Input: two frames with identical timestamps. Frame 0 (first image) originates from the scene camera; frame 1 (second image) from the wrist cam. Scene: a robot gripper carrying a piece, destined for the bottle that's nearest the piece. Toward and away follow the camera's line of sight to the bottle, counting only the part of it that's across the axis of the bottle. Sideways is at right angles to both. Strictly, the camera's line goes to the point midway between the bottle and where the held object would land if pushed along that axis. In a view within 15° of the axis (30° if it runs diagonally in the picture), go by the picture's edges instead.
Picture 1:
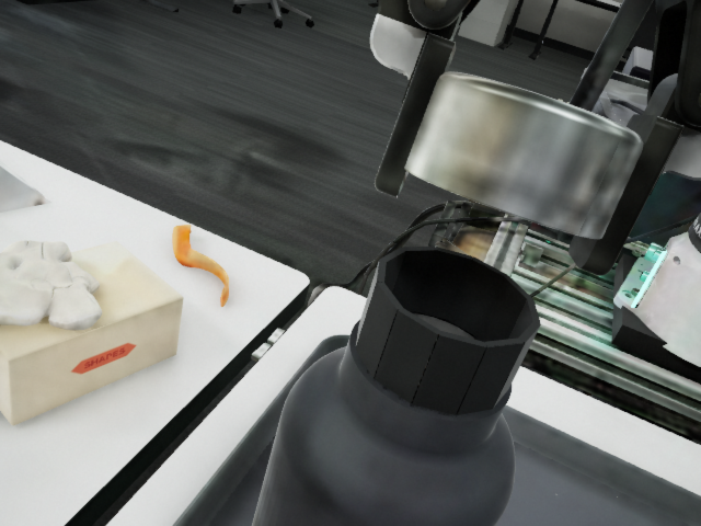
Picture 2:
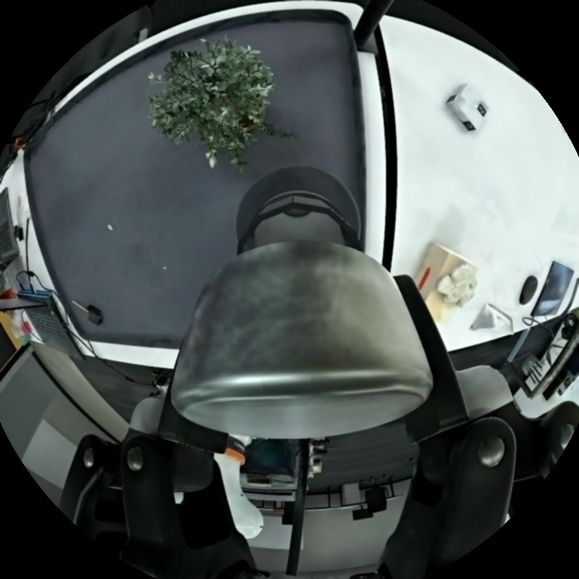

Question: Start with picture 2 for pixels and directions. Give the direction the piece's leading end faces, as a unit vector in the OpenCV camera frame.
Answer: [-0.02, -0.71, 0.70]

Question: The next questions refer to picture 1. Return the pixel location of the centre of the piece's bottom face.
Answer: (499, 200)

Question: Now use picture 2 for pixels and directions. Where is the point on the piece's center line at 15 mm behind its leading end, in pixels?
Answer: (302, 385)

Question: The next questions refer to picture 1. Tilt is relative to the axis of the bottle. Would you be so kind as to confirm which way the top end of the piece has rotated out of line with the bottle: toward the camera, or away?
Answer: Away

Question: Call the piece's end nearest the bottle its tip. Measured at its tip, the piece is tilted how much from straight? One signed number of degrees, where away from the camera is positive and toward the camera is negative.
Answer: -16.2°

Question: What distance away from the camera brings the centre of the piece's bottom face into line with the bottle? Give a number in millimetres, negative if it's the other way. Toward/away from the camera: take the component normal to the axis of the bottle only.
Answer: -4.2

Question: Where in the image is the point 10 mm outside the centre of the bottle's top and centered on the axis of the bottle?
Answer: (471, 258)

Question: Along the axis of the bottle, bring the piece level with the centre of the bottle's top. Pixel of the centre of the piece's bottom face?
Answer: (465, 285)

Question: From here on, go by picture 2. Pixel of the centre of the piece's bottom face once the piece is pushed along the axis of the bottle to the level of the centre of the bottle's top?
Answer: (298, 280)

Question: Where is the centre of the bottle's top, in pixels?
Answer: (299, 268)

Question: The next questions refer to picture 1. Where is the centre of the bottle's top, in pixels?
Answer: (458, 290)

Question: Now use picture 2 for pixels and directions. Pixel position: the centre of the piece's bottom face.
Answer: (299, 327)

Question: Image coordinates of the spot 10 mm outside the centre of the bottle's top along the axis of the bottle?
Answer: (300, 282)

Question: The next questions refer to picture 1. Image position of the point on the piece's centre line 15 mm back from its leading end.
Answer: (523, 141)
